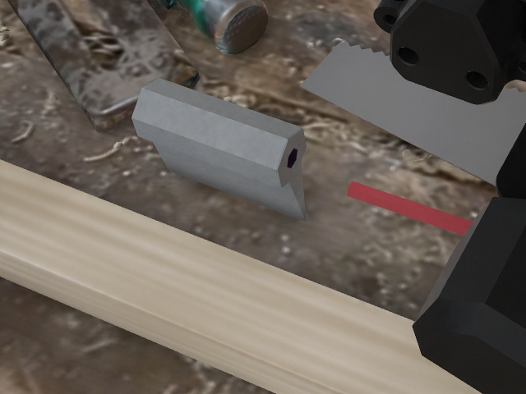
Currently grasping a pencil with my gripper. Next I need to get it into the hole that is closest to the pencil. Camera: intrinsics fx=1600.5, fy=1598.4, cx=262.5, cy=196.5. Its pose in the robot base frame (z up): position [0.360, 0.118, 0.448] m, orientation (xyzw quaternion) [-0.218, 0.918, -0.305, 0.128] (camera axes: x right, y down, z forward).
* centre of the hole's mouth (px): [292, 158]
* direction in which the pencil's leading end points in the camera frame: [-0.88, -0.31, 0.37]
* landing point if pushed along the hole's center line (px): [292, 167]
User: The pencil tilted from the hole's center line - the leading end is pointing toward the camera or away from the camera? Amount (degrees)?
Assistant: 0°
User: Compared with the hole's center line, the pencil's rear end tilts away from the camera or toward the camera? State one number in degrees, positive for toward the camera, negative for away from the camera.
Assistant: 0
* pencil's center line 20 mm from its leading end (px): [405, 207]
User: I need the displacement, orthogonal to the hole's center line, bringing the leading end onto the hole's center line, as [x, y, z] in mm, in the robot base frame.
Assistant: [0.0, -1.0, 4.0]
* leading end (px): [350, 188]
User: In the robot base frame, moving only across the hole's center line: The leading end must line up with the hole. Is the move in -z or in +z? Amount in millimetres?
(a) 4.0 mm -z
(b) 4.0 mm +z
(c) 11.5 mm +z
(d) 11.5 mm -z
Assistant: b
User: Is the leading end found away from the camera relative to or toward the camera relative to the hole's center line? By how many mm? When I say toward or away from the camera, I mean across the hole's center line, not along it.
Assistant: 2.7 mm away
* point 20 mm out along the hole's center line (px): [345, 177]
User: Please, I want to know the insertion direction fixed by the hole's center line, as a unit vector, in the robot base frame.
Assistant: [1.00, 0.00, 0.00]
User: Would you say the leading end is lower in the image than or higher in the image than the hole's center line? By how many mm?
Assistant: 3.0 mm lower
